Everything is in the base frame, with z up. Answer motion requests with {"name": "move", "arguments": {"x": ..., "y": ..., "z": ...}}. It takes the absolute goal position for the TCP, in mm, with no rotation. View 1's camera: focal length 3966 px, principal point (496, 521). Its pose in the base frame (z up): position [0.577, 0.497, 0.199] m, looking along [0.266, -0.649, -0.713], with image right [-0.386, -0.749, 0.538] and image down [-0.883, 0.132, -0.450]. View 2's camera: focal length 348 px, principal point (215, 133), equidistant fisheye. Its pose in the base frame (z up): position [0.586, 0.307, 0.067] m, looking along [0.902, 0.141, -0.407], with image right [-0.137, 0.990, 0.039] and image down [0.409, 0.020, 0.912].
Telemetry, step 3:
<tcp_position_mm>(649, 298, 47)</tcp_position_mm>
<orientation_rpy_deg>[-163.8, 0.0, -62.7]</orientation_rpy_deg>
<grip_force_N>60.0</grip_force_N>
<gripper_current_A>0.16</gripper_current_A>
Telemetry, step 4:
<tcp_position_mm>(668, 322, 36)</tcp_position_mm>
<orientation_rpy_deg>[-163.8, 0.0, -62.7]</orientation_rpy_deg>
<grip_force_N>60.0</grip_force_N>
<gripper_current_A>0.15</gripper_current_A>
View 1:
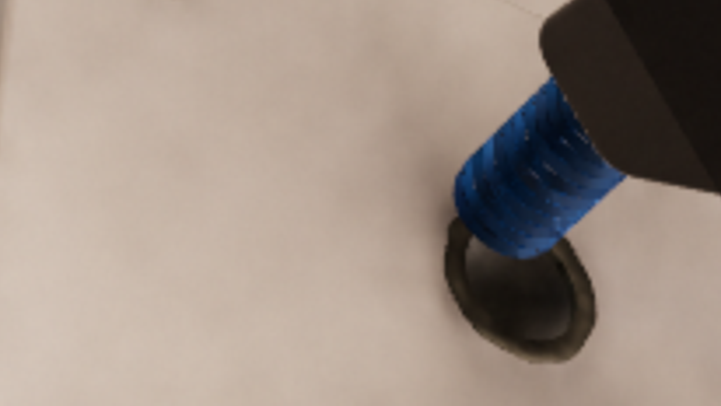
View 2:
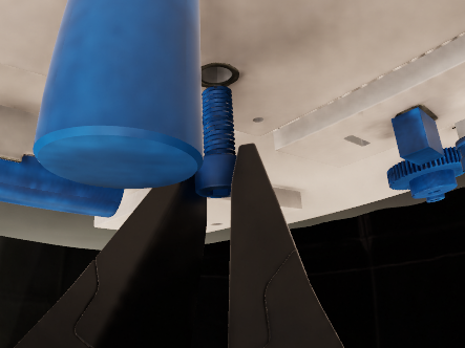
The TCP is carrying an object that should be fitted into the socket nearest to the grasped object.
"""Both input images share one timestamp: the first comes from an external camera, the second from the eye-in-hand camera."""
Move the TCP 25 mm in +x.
{"name": "move", "arguments": {"x": 693, "y": 322, "z": 36}}
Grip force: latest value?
60.0 N
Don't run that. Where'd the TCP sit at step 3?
(649, 298, 47)
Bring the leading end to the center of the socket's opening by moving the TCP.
{"name": "move", "arguments": {"x": 663, "y": 321, "z": 34}}
